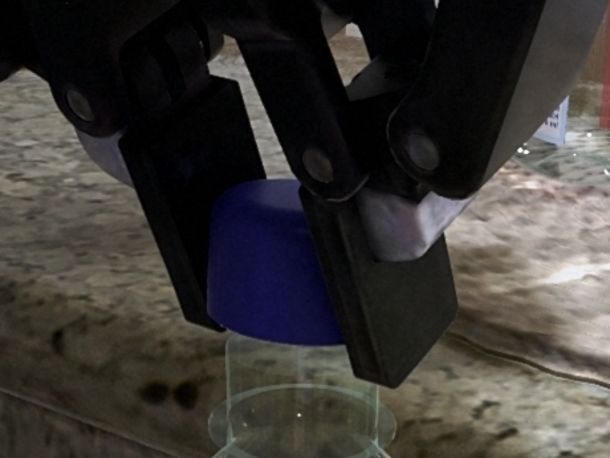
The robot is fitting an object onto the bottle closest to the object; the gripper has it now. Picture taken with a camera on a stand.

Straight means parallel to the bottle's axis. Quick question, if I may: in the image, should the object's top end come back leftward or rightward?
It should come back 2.2° leftward.

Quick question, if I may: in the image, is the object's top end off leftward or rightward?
It is off 2.2° rightward.

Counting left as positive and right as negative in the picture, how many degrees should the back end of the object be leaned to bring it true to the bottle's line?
2.2°

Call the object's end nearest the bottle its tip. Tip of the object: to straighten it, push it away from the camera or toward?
Away

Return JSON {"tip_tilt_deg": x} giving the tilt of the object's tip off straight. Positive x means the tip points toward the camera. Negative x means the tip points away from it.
{"tip_tilt_deg": 2.6}
